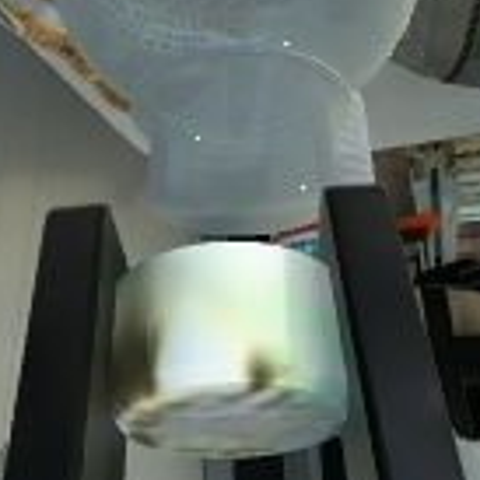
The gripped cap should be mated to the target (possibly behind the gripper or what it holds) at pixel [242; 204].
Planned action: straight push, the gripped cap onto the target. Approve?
Not yet. Swing the gripped cap's rear end 12° further from the camera, pivoting on its leading end. Move the gripped cap 2 mm to the right and 2 mm nearer to the camera. Then slide it straight on.
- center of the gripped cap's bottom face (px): (227, 300)
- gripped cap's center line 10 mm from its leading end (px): (230, 385)
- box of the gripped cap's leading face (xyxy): [114, 241, 340, 346]
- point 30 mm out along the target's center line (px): (252, 474)
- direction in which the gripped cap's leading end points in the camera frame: [-0.01, -0.73, 0.68]
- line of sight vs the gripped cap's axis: 64°
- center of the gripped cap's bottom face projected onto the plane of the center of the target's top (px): (225, 209)
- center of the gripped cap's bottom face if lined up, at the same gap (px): (245, 296)
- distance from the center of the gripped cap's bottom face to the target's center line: 3 mm
